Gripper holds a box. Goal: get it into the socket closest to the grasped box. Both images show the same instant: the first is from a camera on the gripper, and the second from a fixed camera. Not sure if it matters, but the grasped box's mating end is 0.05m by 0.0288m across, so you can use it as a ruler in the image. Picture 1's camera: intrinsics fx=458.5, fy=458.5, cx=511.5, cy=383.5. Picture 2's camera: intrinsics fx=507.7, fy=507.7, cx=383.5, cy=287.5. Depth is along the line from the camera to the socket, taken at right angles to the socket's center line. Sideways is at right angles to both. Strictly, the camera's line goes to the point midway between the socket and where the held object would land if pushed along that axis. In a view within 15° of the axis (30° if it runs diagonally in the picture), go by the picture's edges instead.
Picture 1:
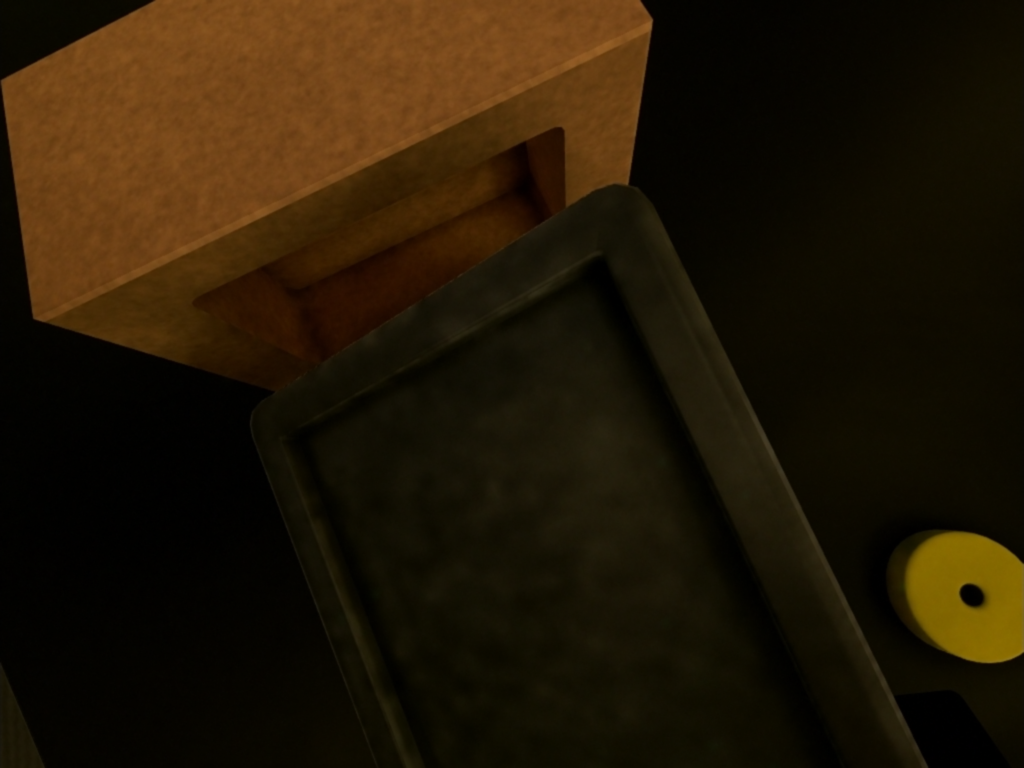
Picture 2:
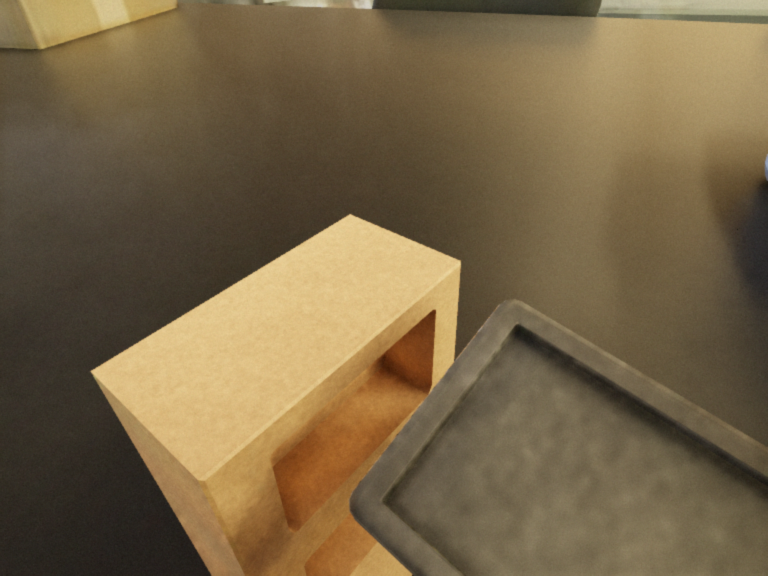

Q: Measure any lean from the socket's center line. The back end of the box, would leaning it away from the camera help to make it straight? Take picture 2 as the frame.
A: No
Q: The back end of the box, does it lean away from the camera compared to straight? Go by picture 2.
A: Yes
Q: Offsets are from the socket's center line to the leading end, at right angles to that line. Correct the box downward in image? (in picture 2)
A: Yes
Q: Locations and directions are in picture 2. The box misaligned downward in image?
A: No
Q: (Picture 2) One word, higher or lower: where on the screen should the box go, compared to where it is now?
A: lower
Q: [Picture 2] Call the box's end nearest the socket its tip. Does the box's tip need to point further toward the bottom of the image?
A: Yes
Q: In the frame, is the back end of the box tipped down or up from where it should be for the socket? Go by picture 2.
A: down
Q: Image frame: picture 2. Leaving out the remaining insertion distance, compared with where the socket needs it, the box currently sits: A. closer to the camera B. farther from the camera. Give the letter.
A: A
